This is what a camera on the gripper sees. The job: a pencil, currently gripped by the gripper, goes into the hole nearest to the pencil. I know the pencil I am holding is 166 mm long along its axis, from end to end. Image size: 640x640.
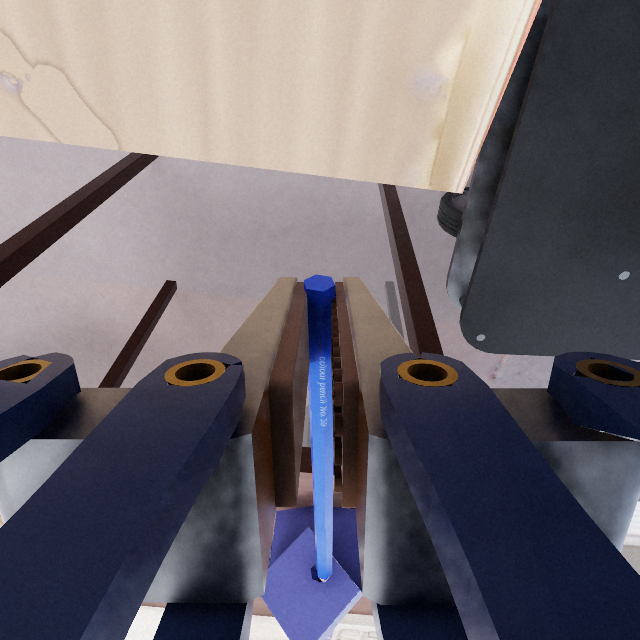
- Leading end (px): (324, 581)
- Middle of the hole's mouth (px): (318, 572)
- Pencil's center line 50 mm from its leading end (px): (323, 531)
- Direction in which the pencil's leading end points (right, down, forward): [0.01, 0.80, 0.60]
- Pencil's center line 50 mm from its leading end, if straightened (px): (305, 569)

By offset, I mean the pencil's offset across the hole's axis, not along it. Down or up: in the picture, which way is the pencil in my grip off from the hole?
down

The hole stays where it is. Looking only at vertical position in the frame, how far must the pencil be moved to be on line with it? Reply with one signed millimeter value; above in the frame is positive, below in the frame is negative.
+4.1 mm

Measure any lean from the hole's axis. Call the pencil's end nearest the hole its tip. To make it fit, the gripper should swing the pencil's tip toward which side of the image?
Right

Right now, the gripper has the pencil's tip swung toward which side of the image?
Left

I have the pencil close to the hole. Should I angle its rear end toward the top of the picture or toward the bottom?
Bottom

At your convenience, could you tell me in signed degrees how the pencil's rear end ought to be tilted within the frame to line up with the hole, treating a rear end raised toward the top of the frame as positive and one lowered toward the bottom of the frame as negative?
-15°

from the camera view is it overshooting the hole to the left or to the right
to the right

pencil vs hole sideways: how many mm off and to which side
2.9 mm, right
